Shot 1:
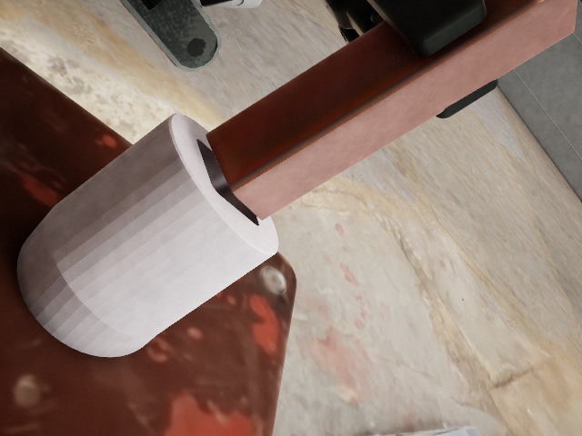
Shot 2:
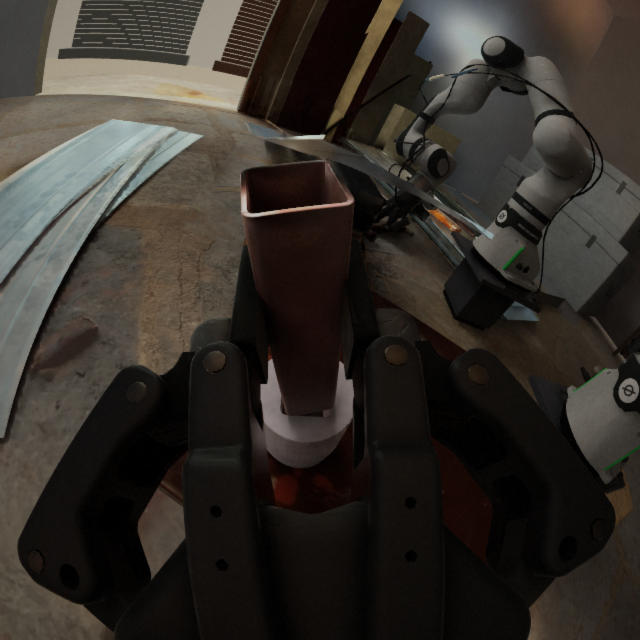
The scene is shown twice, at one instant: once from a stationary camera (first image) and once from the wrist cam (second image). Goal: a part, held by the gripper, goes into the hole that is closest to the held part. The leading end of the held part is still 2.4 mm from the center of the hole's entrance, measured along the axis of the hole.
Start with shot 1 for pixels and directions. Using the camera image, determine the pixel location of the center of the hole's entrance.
(228, 182)
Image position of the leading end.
(234, 178)
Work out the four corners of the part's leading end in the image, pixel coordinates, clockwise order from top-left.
(202, 130), (236, 165), (264, 223), (231, 193)
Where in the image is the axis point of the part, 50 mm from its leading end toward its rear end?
(375, 91)
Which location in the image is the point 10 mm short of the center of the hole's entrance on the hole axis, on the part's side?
(253, 163)
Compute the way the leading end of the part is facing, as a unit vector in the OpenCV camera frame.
[-0.85, 0.51, 0.13]
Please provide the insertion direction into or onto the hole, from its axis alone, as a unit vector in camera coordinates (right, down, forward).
[-0.80, 0.56, 0.21]
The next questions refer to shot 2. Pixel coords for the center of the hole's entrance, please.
(306, 392)
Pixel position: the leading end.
(306, 390)
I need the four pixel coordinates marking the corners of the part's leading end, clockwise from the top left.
(278, 372), (324, 364), (336, 408), (286, 417)
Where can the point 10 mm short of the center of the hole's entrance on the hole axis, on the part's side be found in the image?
(307, 383)
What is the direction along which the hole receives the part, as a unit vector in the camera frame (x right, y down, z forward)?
[-0.10, 0.61, 0.78]
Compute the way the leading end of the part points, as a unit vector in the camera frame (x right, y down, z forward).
[0.00, 0.61, 0.79]
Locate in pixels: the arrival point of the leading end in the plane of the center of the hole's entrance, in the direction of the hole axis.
(306, 392)
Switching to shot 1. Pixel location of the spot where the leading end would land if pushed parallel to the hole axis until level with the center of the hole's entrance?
(228, 182)
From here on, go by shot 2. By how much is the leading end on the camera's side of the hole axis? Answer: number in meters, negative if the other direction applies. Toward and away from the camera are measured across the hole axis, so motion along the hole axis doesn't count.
0.000
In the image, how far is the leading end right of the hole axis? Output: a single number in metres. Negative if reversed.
0.000
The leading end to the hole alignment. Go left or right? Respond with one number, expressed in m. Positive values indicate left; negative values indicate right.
0.000
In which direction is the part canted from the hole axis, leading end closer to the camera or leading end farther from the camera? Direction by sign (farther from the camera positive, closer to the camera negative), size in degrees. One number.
1
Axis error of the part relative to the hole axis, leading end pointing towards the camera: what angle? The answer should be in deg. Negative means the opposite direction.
-1
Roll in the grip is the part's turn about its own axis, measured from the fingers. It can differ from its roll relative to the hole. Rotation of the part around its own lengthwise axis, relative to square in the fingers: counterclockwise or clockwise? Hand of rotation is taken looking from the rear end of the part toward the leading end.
Counterclockwise
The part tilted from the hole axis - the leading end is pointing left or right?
Right
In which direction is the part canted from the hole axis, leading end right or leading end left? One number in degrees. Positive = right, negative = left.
6
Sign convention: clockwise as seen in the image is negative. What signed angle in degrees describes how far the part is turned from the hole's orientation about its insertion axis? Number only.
13
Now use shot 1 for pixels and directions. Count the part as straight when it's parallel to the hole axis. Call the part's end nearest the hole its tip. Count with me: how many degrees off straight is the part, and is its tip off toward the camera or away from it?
4 degrees, toward the camera.
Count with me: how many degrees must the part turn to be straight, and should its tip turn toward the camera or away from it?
4 degrees, away from the camera.
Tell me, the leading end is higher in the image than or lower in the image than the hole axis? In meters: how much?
0.000 m
